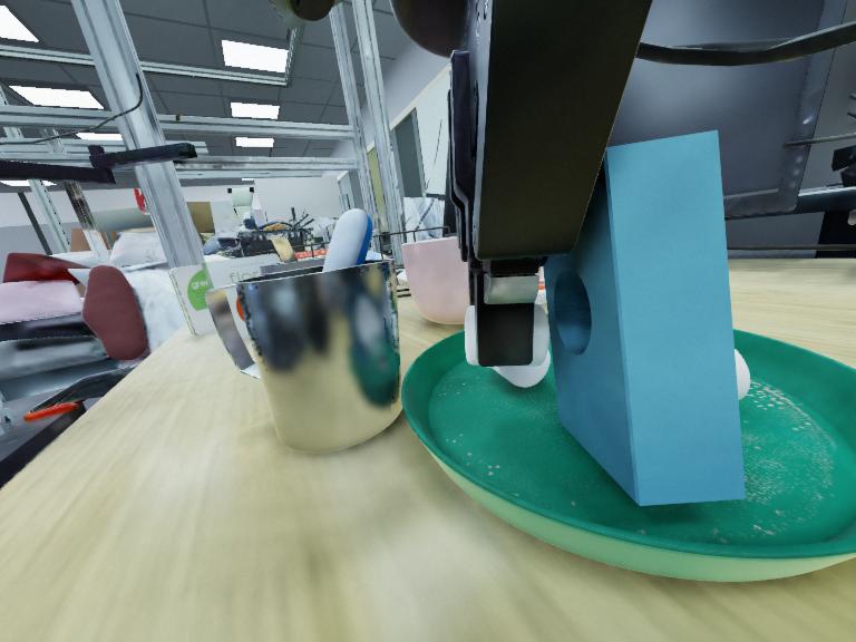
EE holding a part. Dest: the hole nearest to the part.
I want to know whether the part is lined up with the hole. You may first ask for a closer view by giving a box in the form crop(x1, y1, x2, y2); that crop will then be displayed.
crop(450, 220, 640, 410)
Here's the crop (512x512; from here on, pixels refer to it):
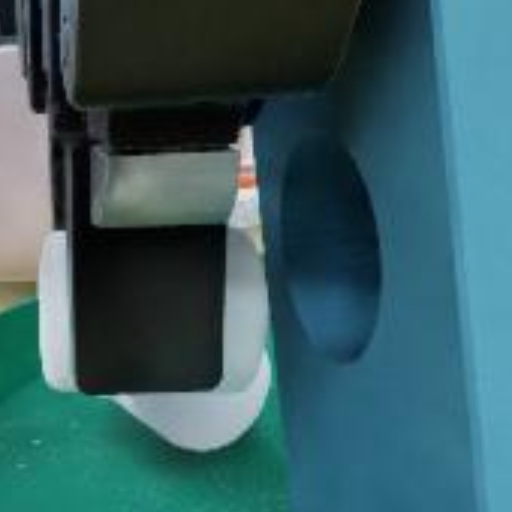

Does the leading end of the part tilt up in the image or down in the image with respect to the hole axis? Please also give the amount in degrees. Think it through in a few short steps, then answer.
Leading end at [241, 309]
30 mm back along its center line: [59, 310]
If it were straight, that would be at [60, 330]
The difference has a component of 20.0 px up in the image
At about 5.94 px/mm, that's 20.0 / 5.94 = 3.4 mm
Its back end leans asin(3.4 / 30) = 7° that way, so its leading end points down in the image
So: Down, 7 degrees

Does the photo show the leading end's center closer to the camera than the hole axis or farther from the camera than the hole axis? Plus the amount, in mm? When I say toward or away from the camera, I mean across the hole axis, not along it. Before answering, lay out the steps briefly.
Leading end at [241, 309], hole at [323, 247]
Gap along the axis ≈ 4.3 mm
Pushed straight in, it lands at [268, 306]
Its miss has a component of 62.6 px farther from the camera
Scale that way ≈ 2.42 px/mm
Offset = 62.6 / 2.42 = 25.9 mm
So: Farther, 25.9 mm

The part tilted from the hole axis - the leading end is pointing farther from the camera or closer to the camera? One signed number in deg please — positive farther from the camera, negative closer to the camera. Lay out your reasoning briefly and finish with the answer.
If it were straight, the part would be seen about 74° from end-on
It's seen about 71° from end-on
Its back end leans 74 - 71 = 3° closer to the camera, so its leading end points farther from the camera
So: 3
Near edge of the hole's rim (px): [378, 236]
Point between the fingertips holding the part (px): [122, 347]
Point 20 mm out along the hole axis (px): [172, 265]
